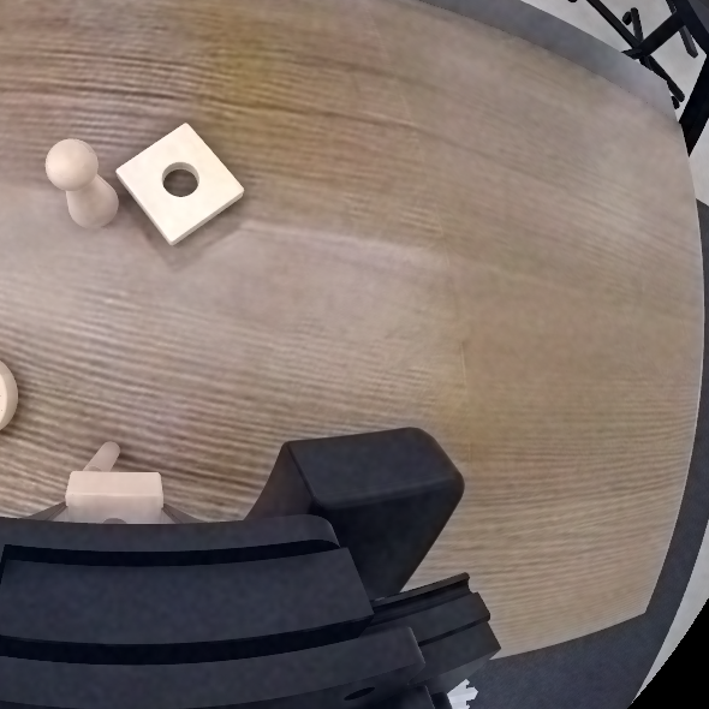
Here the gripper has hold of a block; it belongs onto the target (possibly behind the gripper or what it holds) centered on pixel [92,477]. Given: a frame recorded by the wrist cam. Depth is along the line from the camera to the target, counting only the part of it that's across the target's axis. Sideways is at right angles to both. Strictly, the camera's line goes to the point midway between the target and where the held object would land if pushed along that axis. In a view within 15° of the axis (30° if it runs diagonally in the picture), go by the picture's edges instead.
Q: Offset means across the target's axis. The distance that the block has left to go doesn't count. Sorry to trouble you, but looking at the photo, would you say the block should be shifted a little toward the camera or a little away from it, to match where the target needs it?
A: toward
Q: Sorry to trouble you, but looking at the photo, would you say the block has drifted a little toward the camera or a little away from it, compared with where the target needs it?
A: away
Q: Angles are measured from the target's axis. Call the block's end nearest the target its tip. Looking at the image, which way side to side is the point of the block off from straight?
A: Left
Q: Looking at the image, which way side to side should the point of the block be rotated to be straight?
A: Right
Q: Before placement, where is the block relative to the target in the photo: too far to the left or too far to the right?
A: It's too far to the right.
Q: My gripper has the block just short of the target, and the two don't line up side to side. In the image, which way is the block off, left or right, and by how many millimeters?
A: Right, 11.9 mm
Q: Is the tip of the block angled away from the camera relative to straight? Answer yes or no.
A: no
